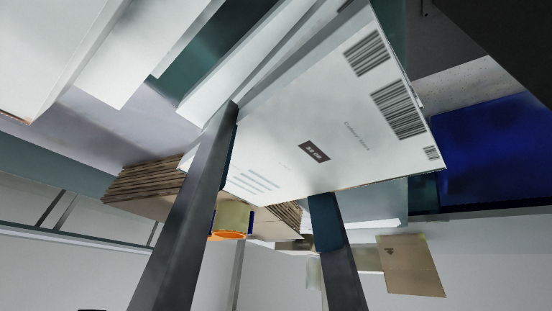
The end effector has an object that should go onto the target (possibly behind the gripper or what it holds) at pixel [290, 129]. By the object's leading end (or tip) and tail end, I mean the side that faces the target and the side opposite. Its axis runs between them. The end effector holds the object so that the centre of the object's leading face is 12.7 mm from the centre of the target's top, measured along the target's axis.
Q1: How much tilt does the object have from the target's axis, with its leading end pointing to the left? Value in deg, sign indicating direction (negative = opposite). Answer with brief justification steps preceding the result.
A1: Leading end at (286, 140)
20 mm back along its center line: (282, 163)
If it were straight, that would be at (285, 164)
The difference has a component of 3.0 px to the left
At about 1.5 px/mm, that's 3.0 / 1.5 = 2.0 mm
Its tail end leans asin(2.0 / 20) = 6° that way, so its leading end points to the right
So: -6

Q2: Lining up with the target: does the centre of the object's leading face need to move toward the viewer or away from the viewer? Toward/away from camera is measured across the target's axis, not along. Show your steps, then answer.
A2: Leading end at (286, 140), target at (290, 129)
Gap along the axis ≈ 12.7 mm
Pushed straight on, it lands at (286, 127)
Its miss has a component of 1.6 px toward the viewer
Scale that way ≈ 0.89 px/mm
Offset = 1.6 / 0.89 = 1.8 mm
So: Away

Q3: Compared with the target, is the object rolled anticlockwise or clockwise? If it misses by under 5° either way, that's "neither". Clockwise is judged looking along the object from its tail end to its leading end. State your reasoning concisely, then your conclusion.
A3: Across its leading end, its midline runs from (237, 102) to (320, 168)
Matched to the target, that would run from (236, 103) to (322, 168)
So it's rolled about 2° clockwise
So: neither
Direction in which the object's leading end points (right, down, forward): [0.16, -0.81, 0.56]
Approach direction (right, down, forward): [0.06, -0.82, 0.56]
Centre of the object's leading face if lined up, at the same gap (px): (290, 142)
